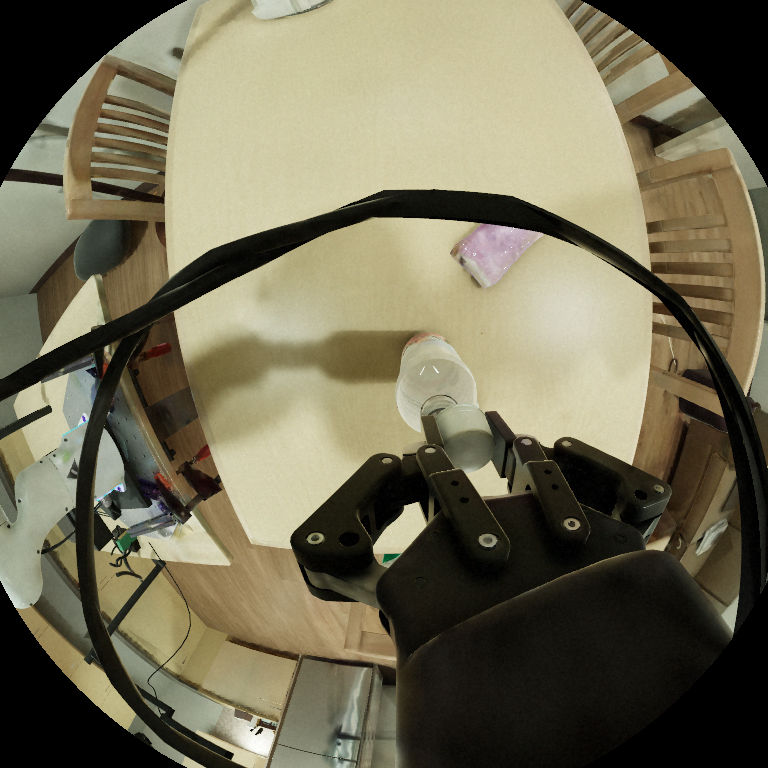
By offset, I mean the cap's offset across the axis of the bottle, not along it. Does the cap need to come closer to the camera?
No.
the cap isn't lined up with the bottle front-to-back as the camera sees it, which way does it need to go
back, away from the camera
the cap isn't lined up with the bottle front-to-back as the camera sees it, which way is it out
forward, toward the camera
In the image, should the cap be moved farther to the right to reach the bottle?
No
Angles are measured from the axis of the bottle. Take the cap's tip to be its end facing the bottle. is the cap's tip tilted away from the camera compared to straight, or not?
no
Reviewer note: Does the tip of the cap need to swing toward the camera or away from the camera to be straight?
The tip needs to swing 13° away from the camera.
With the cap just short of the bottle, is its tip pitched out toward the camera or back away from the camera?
Out toward the camera
